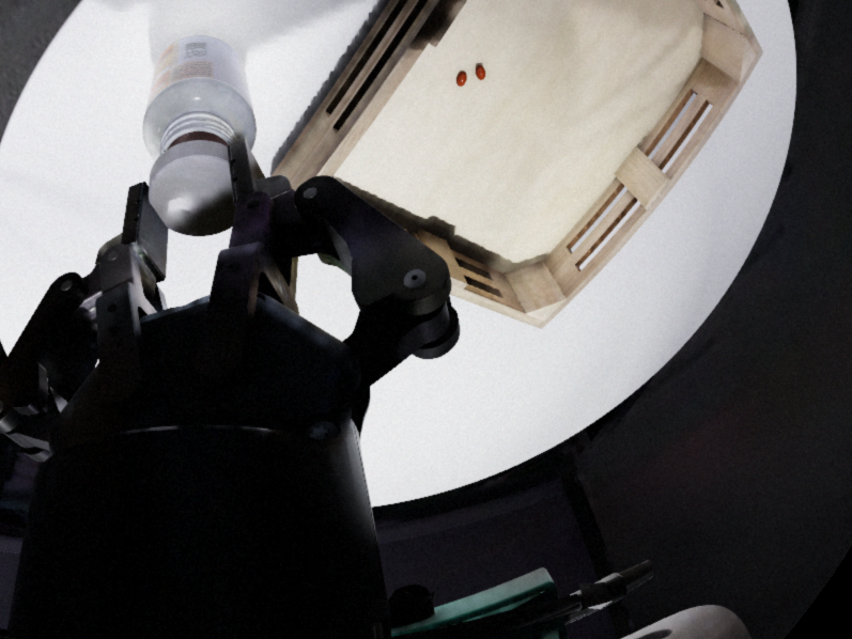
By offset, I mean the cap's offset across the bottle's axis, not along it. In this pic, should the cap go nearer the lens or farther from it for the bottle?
Farther
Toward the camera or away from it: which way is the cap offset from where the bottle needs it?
Toward
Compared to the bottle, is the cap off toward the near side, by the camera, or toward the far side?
Toward the near side, 7.5 mm.
